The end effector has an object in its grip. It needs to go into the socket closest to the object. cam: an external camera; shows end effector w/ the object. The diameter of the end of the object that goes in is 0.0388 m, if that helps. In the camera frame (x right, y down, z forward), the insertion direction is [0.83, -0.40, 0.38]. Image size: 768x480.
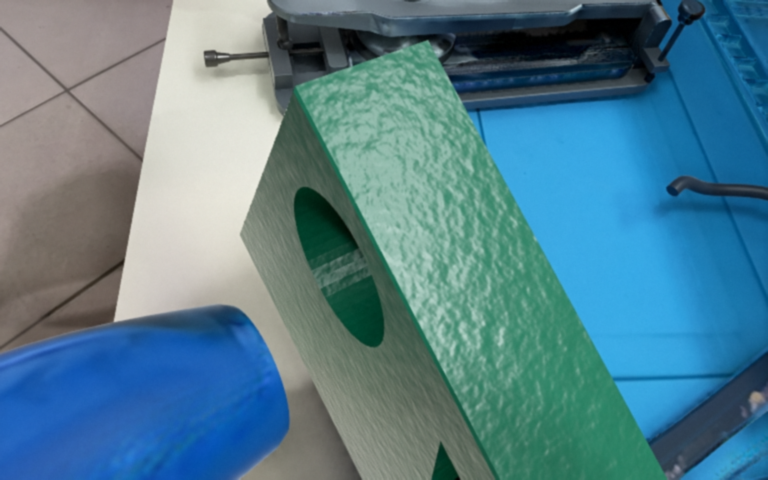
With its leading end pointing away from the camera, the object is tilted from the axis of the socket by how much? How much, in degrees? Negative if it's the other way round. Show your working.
If it were straight, the object would be seen about 82° from end-on
It's seen about 73° from end-on
Its rear end leans 82 - 73 = 9° toward the camera, so its leading end points away from the camera
Answer: 9
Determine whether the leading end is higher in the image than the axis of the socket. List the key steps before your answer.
Leading end at [258, 369], socket at [336, 268]
Gap along the axis ≈ 26.3 mm
Pushed straight in, it lands at [369, 311]
Its miss has a component of 53.2 px down in the image
Scale that way ≈ 4.53 px/mm
Offset = 53.2 / 4.53 = 11.7 mm
Answer: no
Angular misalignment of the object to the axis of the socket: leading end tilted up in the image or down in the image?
down
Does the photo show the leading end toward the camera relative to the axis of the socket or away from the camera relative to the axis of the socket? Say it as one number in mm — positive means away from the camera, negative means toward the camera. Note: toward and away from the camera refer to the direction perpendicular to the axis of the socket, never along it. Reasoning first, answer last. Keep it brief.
Leading end at [258, 369], socket at [336, 268]
Gap along the axis ≈ 26.3 mm
Pushed straight in, it lands at [369, 311]
Its miss has a component of 10.7 px toward the camera
Scale that way ≈ 1.4 px/mm
Offset = 10.7 / 1.4 = 7.6 mm
Answer: -7.6
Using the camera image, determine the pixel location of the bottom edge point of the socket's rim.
[375, 347]
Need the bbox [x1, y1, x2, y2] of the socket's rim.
[293, 186, 384, 347]
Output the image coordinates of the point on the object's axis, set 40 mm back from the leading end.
[42, 468]
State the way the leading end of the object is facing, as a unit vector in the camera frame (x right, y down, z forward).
[0.80, -0.30, 0.53]
